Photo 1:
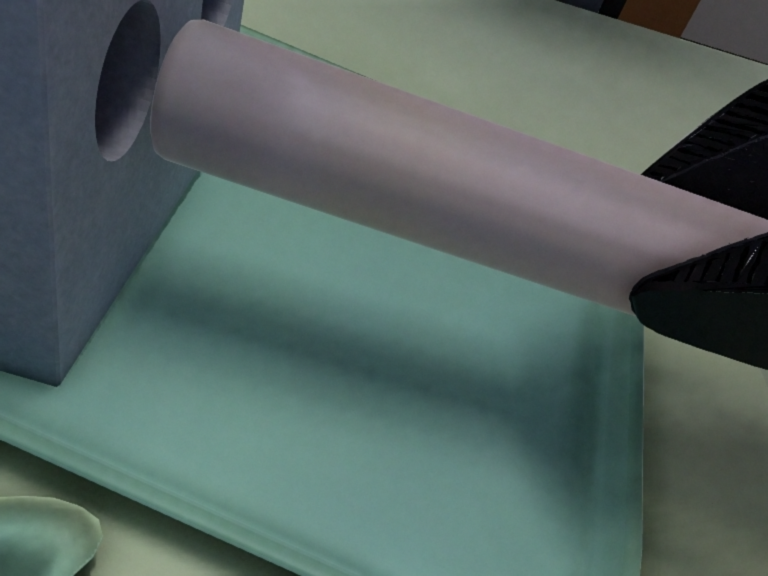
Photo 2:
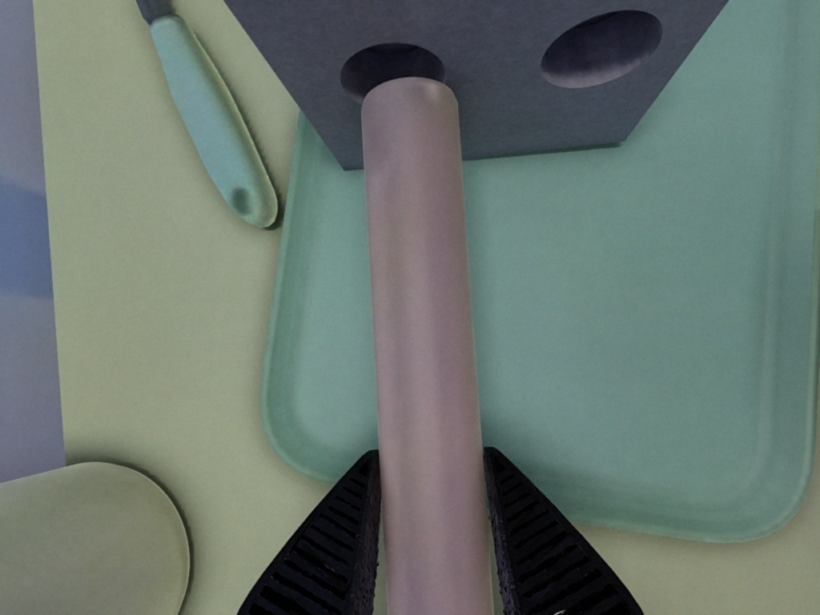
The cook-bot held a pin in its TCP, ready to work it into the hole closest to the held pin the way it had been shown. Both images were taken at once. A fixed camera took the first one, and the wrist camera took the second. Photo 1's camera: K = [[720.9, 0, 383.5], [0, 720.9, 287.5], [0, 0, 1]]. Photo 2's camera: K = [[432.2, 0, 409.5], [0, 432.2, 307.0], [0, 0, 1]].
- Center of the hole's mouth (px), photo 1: [130, 83]
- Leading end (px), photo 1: [172, 87]
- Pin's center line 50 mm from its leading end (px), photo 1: [392, 162]
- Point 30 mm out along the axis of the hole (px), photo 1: [268, 127]
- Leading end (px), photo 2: [409, 102]
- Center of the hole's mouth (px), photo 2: [393, 81]
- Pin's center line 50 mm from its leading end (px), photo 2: [418, 260]
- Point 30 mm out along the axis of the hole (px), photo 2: [398, 172]
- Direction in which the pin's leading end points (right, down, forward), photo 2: [-0.06, -1.00, 0.08]
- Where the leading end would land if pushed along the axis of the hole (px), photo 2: [408, 80]
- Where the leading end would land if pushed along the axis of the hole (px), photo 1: [138, 76]

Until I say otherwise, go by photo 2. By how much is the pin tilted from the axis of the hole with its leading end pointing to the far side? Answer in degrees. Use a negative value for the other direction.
-1

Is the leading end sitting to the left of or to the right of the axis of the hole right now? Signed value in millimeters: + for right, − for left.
4

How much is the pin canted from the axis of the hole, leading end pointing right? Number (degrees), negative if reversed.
-1

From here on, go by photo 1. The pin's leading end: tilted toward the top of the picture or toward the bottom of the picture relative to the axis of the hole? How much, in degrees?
Up, 1°
